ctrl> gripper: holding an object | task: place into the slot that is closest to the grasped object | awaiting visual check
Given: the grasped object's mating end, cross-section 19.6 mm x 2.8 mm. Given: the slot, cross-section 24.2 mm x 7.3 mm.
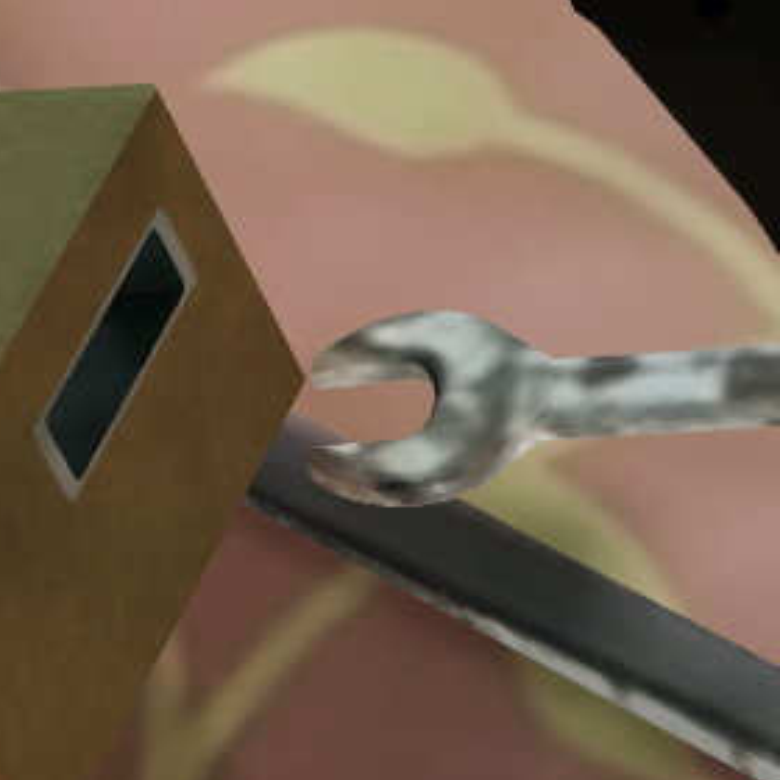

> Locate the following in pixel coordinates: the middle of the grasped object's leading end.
[307, 415]
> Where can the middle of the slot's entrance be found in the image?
[116, 353]
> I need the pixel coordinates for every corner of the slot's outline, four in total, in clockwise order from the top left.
[154, 224], [187, 287], [78, 484], [43, 421]
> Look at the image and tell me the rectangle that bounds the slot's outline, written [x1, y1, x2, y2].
[43, 224, 187, 484]
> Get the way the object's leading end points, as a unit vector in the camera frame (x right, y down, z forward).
[-0.94, 0.07, 0.33]
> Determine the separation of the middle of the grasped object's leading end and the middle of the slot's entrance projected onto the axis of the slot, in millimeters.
13 mm
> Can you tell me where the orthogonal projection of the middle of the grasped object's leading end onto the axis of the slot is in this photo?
[248, 350]
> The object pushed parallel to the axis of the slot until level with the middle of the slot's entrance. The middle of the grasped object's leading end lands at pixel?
[177, 417]
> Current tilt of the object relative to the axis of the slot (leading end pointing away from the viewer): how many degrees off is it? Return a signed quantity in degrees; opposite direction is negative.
-17
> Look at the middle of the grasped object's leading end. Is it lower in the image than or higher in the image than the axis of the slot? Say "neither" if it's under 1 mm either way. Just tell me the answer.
lower
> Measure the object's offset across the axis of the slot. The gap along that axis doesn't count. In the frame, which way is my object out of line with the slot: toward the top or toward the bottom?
bottom
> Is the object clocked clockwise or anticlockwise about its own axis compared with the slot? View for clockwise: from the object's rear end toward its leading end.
anticlockwise
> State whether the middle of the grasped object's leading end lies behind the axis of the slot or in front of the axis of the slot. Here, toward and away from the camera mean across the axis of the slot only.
behind
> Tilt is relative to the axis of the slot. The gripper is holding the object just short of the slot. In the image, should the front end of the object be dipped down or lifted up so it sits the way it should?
up
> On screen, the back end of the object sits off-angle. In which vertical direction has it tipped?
Up
